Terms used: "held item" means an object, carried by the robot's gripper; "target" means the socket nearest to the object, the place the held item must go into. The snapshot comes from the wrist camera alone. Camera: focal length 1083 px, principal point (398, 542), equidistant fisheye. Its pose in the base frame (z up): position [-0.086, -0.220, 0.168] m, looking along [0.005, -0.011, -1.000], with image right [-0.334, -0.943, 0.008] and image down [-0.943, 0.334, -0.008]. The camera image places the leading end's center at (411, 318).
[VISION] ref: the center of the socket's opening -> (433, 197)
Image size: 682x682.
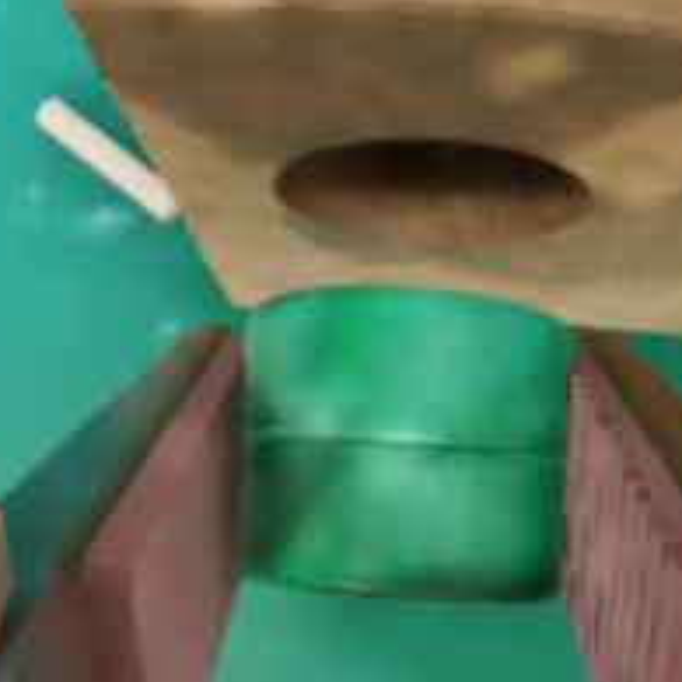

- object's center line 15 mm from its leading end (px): (401, 472)
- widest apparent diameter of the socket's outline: 323 px
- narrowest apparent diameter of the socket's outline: 102 px
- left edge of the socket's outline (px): (273, 191)
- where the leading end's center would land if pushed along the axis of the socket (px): (419, 178)

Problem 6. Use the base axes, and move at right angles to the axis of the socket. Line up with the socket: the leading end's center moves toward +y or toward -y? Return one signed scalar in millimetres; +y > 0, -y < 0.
-1.5

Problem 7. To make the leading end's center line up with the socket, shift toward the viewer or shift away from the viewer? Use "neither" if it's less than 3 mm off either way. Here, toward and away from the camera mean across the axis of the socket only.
away

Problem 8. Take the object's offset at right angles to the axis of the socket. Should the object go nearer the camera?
No

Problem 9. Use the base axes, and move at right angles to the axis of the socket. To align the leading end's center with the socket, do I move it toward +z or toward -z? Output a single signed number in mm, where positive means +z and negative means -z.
-5.6

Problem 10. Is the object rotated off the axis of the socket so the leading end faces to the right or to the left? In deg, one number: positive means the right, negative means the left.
+1

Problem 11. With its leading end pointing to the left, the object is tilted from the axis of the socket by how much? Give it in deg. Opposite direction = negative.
-1

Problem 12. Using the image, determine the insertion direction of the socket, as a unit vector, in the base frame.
[0.92, -0.38, 0.00]

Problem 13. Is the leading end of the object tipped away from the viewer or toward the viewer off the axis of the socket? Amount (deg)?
1° toward

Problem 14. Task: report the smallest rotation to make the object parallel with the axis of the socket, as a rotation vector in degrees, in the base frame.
[0, 1, 1]
